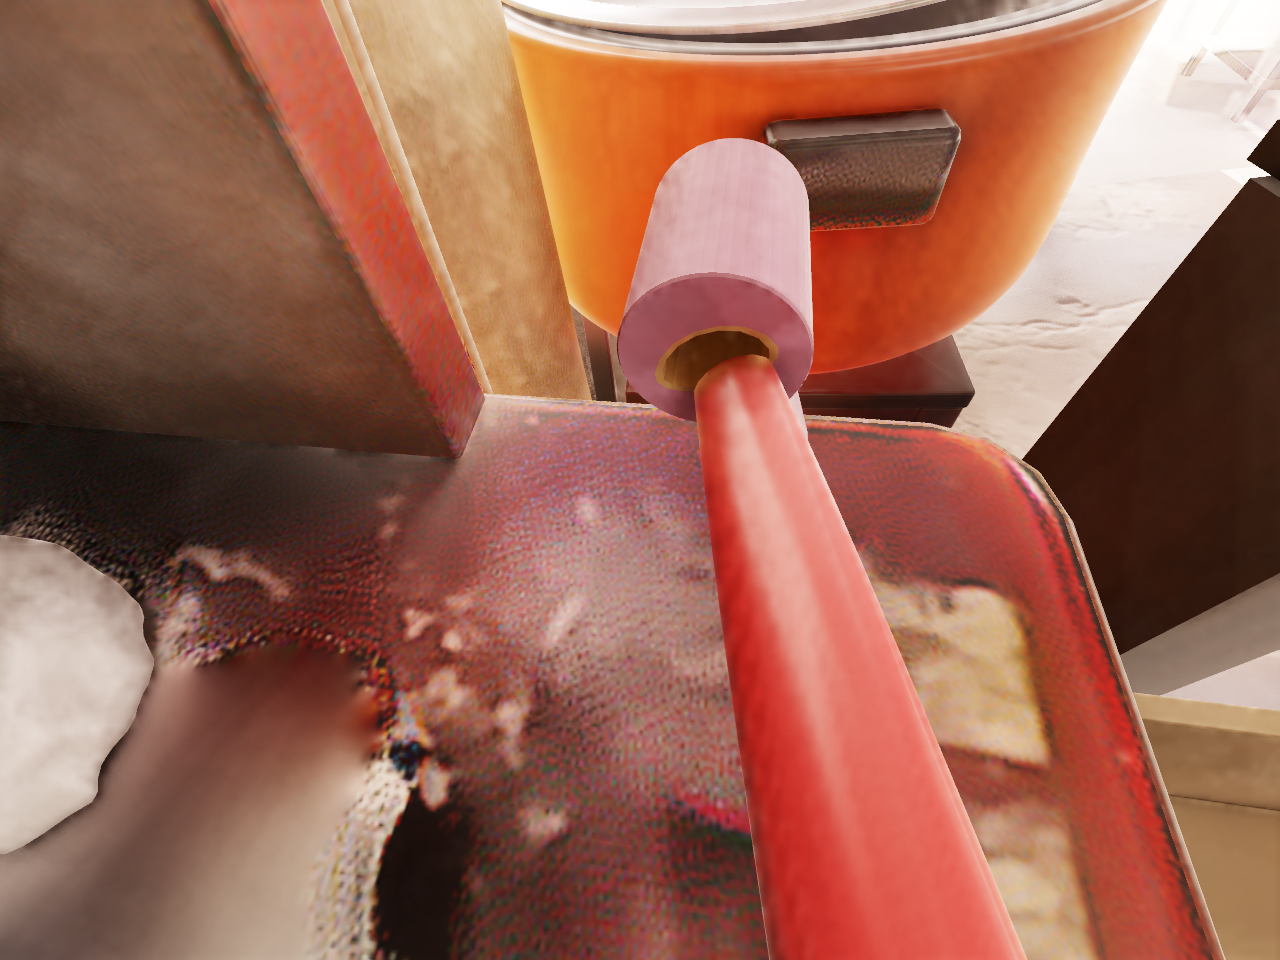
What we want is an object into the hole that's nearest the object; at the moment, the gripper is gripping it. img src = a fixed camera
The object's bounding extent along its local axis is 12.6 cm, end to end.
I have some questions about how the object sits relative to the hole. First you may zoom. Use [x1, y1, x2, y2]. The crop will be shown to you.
[490, 260, 1000, 770]
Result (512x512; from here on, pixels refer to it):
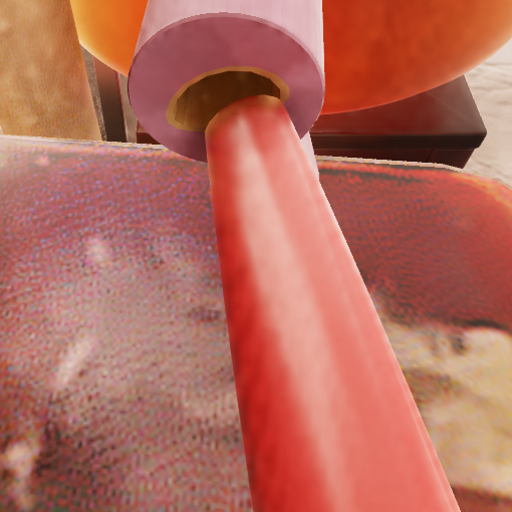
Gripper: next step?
Tilt the object's tail end 9.1 degrees to the left and 15.7 degrees away from the viewer, pivoting on its leading end. Move the object 3.5 mm to the left. Then guide it straight in.
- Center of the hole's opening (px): (222, 100)
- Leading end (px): (241, 114)
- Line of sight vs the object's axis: 29.6 degrees
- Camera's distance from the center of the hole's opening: 10.0 cm
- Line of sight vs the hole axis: 42.4 degrees
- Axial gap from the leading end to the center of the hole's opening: 1.9 mm
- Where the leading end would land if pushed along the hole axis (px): (242, 107)
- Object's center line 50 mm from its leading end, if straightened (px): (216, 403)
